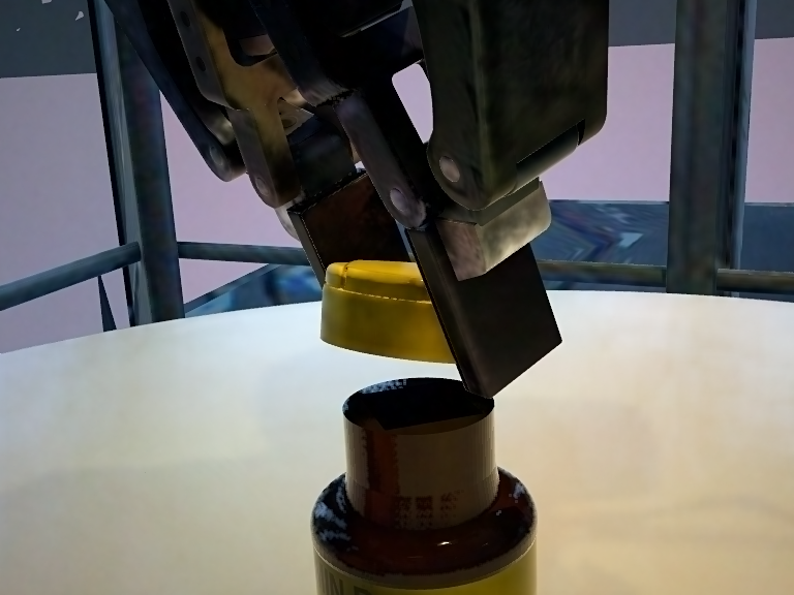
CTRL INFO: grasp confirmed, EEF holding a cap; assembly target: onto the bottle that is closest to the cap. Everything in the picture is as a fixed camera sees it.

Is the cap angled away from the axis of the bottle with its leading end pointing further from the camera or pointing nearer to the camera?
Nearer

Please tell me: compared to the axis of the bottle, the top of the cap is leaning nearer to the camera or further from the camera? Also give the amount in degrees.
Further, 10 deg

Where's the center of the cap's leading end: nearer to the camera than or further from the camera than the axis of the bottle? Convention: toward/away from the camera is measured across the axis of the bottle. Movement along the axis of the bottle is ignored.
Further

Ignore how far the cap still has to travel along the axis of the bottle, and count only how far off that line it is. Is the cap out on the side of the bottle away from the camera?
Yes

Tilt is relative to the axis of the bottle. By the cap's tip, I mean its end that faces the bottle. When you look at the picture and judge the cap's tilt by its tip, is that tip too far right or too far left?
The tip is too far left.

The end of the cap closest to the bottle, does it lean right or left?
It leans left.
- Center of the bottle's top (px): (418, 403)
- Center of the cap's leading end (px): (412, 346)
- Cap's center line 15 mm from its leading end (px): (420, 276)
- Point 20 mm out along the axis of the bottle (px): (414, 313)
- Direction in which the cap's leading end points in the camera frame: [-0.11, 0.99, 0.08]
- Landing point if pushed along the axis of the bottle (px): (415, 398)
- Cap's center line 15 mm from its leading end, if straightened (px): (409, 277)
